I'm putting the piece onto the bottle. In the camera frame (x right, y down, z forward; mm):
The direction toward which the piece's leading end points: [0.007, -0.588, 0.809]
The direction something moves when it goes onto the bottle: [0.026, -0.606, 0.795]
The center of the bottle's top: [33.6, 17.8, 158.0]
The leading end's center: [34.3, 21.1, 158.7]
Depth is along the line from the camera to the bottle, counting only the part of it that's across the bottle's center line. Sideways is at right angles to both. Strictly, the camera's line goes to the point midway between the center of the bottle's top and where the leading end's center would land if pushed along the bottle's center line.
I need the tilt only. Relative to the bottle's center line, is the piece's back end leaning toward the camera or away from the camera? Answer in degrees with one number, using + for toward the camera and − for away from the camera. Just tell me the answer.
1
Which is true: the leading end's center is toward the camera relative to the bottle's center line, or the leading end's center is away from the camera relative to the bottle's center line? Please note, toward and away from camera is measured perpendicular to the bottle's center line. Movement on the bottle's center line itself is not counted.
Away
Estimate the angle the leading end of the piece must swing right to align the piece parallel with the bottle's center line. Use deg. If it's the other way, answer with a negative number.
1
